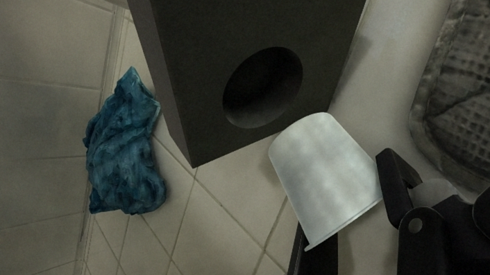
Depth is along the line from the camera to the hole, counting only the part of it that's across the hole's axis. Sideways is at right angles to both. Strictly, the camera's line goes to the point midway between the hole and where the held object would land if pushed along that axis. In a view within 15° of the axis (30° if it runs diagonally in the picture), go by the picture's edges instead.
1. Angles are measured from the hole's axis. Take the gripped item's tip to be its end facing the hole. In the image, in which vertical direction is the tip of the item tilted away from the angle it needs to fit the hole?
Up
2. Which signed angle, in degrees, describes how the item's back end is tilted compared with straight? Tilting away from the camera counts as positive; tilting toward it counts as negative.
+5°
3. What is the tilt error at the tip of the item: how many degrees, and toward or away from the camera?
5° toward the camera
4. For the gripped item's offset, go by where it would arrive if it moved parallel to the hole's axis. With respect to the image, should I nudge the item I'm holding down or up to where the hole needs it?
up
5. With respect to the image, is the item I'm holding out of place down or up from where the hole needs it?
down
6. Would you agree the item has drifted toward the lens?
No
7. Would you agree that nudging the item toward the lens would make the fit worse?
No
